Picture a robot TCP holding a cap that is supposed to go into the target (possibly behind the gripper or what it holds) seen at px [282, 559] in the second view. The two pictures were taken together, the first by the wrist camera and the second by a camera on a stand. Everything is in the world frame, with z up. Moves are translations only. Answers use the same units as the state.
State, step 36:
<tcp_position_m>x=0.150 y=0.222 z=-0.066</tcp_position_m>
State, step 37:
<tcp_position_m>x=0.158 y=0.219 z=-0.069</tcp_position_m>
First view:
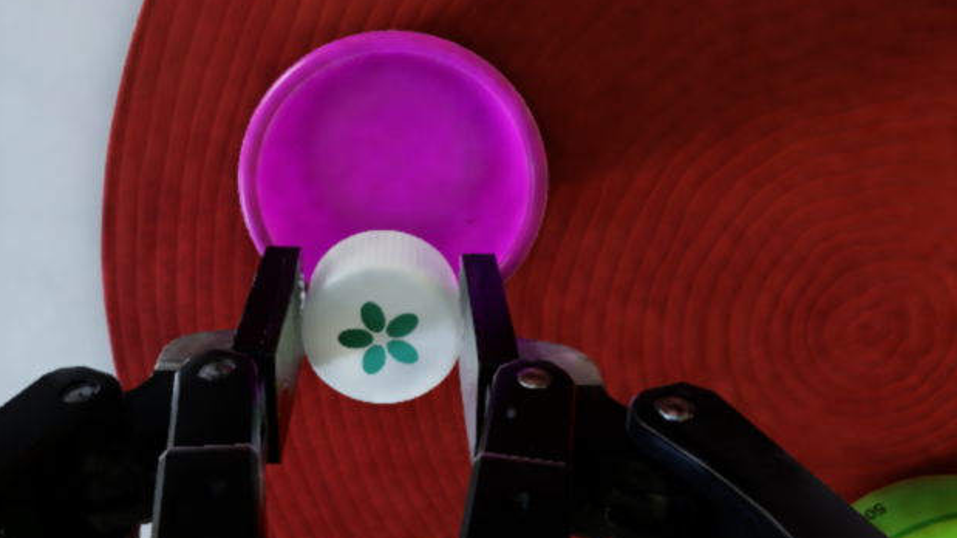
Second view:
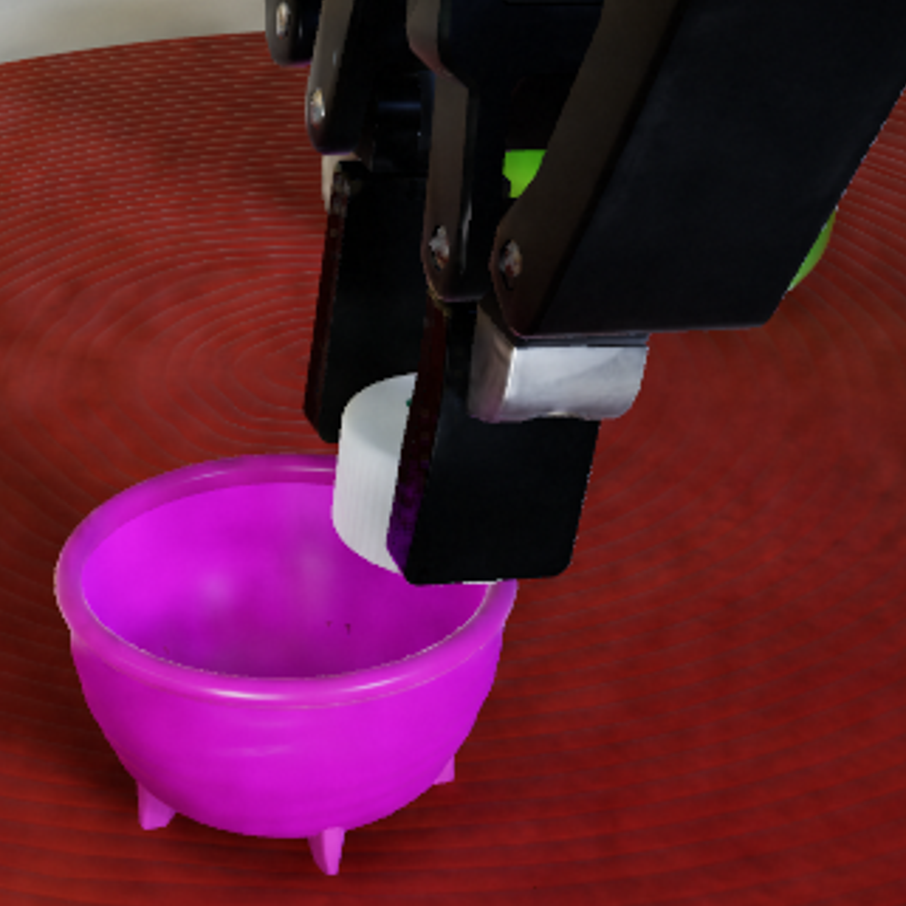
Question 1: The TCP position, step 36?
x=0.150 y=0.222 z=-0.066
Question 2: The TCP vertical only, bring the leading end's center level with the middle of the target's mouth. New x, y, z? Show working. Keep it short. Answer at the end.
Now at x=0.158 y=0.219 z=-0.069
Move by x=0.000 y=0.000 z=-0.002
x: 0.158 + 0.000 = 0.158
y: 0.219 + 0.000 = 0.219
z: -0.069 - 0.002 = -0.071
Answer: x=0.158 y=0.219 z=-0.071
